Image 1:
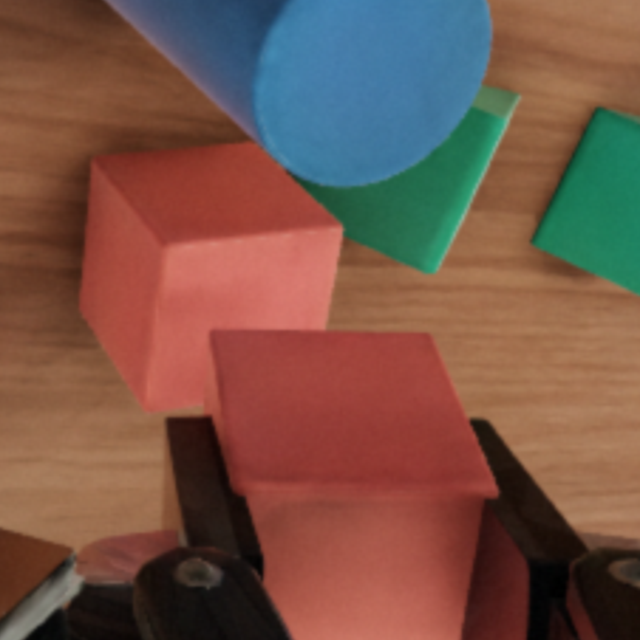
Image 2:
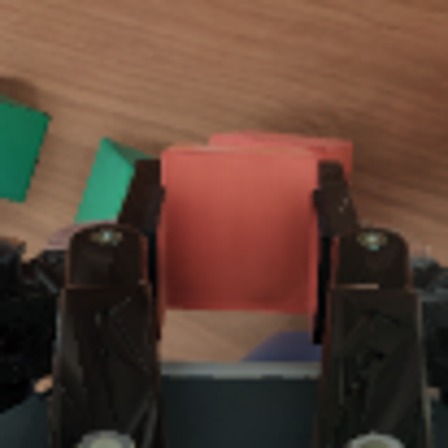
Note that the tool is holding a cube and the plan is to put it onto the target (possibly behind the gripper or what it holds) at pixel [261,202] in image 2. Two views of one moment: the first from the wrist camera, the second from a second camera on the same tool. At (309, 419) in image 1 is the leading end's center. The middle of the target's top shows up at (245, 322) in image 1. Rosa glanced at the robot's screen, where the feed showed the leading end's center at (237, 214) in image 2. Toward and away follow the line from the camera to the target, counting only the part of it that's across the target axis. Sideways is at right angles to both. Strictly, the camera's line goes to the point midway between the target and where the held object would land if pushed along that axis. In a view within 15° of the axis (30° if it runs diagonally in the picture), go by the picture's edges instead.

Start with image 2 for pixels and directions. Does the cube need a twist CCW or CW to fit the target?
It needs a 3° twist CW.
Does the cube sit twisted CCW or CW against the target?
It sits twisted 3° CCW.
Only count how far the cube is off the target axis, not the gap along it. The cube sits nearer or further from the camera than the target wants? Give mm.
Nearer, 2 mm.
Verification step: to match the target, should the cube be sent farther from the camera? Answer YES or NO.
YES
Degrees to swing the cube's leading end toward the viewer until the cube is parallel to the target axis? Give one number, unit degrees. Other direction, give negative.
18
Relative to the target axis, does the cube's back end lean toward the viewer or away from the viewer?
Toward
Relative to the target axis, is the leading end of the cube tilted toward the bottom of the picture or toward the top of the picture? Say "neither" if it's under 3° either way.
Up
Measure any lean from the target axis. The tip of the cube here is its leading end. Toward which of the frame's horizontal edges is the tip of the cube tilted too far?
Toward the top edge
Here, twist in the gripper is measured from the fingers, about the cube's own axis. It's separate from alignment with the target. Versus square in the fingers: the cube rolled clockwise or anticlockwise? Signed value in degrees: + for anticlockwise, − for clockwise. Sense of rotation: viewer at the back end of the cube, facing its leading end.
-1
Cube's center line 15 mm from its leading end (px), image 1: (329, 498)
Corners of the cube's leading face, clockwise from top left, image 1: (207, 325), (433, 329), (403, 507), (194, 503)
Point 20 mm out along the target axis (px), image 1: (310, 401)
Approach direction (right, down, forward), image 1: [-0.32, -0.41, 0.86]
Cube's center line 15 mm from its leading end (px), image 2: (238, 224)
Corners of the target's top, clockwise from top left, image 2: (209, 133), (328, 147), (315, 271), (199, 253)
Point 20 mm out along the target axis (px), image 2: (234, 212)
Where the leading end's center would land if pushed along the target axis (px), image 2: (269, 201)
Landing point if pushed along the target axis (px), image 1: (233, 325)
